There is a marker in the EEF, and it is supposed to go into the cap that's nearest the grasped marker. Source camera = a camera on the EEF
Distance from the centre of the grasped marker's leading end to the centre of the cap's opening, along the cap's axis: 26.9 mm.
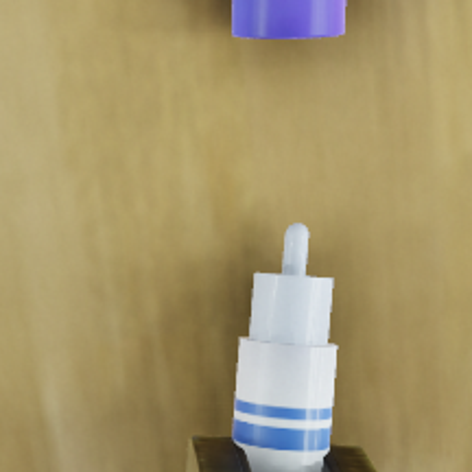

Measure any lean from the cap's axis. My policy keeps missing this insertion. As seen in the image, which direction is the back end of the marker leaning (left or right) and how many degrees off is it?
Left, 3 degrees

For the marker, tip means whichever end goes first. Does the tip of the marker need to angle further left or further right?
Further left

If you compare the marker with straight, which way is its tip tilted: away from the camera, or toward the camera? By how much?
Away from the camera, 15 degrees

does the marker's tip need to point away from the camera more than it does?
no

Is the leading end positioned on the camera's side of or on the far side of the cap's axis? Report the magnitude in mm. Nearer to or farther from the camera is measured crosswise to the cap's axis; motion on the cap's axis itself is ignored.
Hard to tell from this view: probably between 9.0 mm to the camera's side and 9.0 mm to the far side. I'd look again from closer, or from another side.

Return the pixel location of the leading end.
(298, 222)

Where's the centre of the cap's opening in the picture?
(287, 34)

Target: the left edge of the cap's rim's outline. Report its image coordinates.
(240, 35)

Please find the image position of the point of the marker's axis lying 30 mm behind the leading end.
(281, 427)

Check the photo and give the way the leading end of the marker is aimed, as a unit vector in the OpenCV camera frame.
[0.07, -1.00, -0.05]

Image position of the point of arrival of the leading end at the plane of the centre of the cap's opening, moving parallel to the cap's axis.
(303, 32)
